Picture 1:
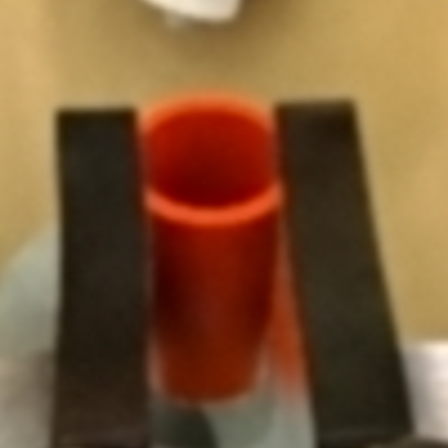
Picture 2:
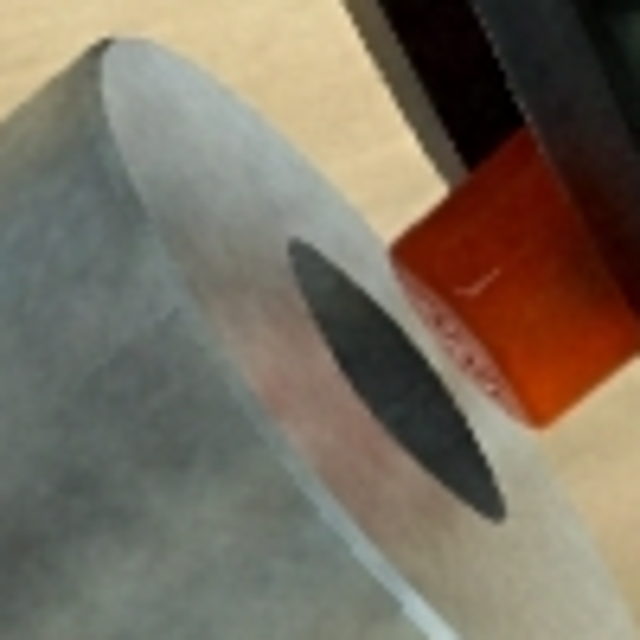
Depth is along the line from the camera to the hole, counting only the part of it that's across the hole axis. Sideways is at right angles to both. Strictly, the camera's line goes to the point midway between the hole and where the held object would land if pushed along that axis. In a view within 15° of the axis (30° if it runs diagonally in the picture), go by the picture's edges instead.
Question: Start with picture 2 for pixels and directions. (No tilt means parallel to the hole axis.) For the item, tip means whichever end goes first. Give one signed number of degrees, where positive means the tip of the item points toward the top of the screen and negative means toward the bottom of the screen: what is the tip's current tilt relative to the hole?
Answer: -2
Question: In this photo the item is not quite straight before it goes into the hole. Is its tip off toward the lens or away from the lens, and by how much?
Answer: Toward the lens, 19°
